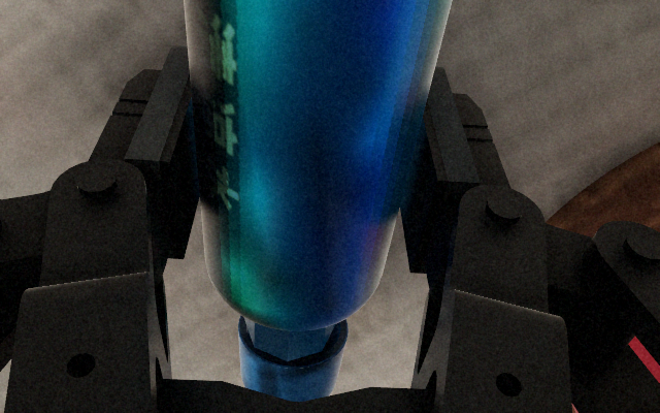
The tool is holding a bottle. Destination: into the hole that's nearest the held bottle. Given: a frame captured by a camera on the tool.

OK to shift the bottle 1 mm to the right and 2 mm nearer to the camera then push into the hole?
No. That move goes the wrong way. Swing the bottle's back end 11° further from the camera, pivoting on its leading end. Shift the bottle 1 mm to the right and 2 mm further from the camera. Then slide it straight in.
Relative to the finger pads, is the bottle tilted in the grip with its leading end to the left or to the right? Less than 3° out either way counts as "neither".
neither
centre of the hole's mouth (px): [293, 324]
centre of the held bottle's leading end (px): [290, 321]
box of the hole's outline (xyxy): [246, 292, 339, 361]
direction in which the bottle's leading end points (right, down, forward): [-0.10, 0.72, 0.68]
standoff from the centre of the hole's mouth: 3 mm
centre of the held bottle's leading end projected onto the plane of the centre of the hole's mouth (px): [289, 330]
